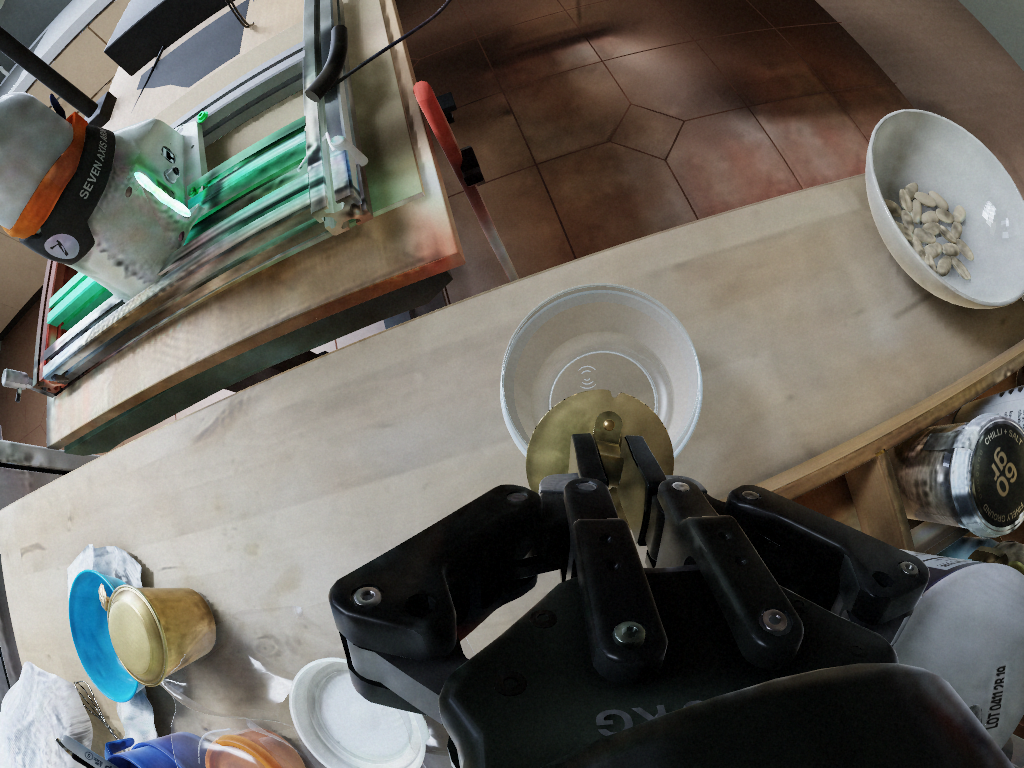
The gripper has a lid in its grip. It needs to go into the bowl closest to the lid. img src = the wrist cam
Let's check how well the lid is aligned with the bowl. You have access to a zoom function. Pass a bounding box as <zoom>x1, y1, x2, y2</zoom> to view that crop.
<zoom>330, 150, 940, 760</zoom>
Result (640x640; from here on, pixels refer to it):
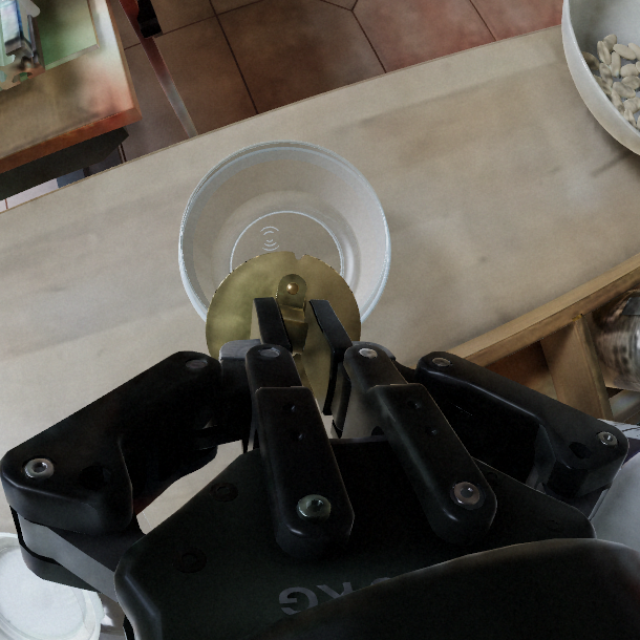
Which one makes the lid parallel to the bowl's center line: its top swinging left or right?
left
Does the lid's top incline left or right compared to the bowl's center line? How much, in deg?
5° right
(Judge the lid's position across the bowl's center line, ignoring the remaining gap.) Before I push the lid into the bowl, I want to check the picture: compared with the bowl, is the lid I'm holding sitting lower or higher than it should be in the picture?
lower
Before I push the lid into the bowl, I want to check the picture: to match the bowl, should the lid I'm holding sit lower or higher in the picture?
higher
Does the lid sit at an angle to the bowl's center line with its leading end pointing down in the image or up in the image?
up
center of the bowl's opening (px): (283, 238)
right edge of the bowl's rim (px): (385, 233)
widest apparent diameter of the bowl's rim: 204 px
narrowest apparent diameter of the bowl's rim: 198 px
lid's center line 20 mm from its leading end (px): (287, 335)
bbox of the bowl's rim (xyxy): [182, 142, 385, 342]
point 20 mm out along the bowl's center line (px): (281, 225)
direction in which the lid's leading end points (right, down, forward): [0.11, 0.06, 0.99]
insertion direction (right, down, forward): [0.20, 0.21, 0.96]
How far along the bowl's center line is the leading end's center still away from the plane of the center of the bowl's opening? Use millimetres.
Can't tell exactly from nearly end-on: roughly 0 to 21 mm. A look from the side would settle it.
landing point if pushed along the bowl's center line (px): (283, 329)
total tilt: 10°
